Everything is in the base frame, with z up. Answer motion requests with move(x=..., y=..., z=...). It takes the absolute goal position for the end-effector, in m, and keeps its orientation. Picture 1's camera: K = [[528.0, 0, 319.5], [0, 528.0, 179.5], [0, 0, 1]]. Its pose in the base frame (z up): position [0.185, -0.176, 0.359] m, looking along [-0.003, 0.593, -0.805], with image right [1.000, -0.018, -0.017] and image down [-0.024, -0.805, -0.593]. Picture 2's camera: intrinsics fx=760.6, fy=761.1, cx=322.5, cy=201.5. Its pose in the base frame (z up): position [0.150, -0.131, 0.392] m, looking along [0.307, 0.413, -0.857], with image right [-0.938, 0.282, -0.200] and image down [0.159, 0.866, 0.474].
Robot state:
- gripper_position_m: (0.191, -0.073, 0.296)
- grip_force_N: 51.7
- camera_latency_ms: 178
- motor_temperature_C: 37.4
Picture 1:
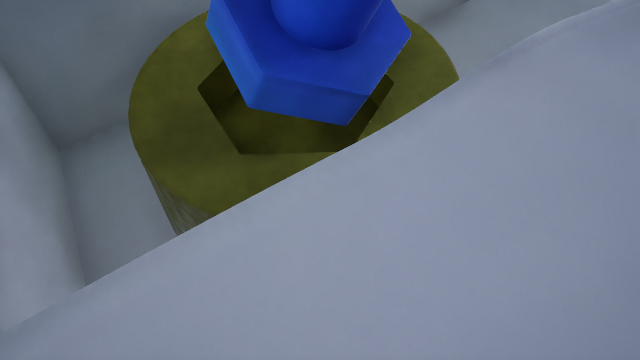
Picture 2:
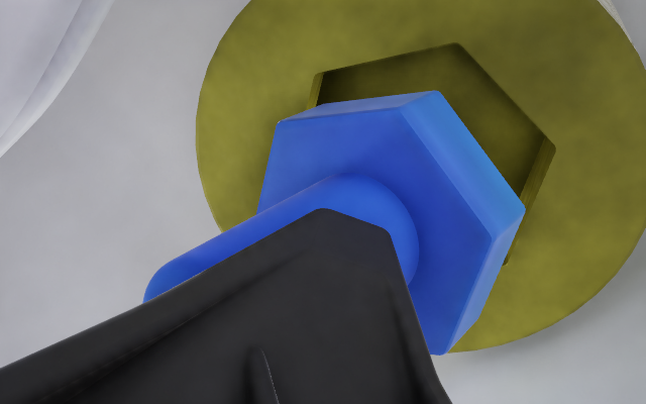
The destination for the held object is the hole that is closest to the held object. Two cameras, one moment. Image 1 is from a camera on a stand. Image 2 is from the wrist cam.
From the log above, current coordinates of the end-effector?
(0.191, -0.073, 0.296)
